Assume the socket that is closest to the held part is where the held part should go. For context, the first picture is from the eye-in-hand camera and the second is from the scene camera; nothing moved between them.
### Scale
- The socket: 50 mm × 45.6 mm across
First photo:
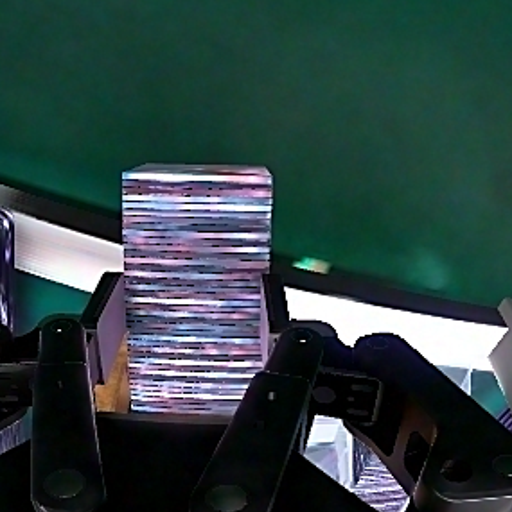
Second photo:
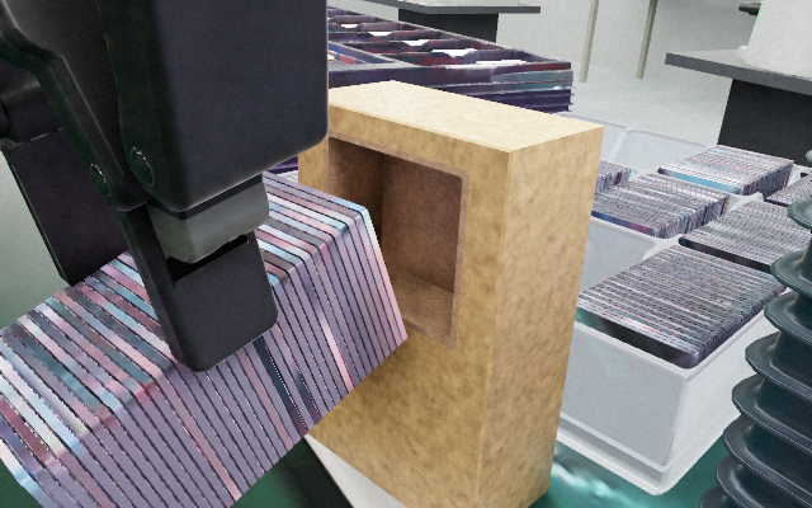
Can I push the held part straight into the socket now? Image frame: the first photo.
Not yet. Tilt the held part's back end 2 degrees to the left and 21 degrees nearer to the camera, pivoting on its leading end. Move the held part 11.5 mm to the left and 3.1 mm nearer to the camera. Then guide it straight in.
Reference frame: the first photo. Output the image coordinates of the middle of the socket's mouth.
(174, 409)
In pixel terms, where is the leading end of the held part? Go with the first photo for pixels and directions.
(200, 384)
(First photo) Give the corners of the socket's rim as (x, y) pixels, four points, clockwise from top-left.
(125, 365), (235, 372), (233, 457), (105, 447)
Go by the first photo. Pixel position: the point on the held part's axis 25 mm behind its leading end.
(200, 330)
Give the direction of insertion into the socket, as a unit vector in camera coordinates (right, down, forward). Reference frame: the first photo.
[-0.03, 0.91, 0.41]
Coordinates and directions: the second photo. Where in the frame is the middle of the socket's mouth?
(387, 235)
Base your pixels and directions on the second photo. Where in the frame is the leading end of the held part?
(327, 250)
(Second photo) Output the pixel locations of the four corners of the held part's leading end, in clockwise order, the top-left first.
(247, 164), (367, 207), (408, 339), (297, 282)
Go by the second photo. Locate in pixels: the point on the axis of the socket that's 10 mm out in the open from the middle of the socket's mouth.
(360, 244)
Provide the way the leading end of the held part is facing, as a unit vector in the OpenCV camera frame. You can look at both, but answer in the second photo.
[0.66, -0.57, 0.49]
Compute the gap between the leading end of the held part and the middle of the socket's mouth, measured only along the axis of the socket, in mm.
12.2 mm
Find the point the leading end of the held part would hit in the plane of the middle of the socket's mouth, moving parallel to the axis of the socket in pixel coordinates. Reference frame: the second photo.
(360, 239)
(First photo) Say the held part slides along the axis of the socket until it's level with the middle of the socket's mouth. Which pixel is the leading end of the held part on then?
(201, 401)
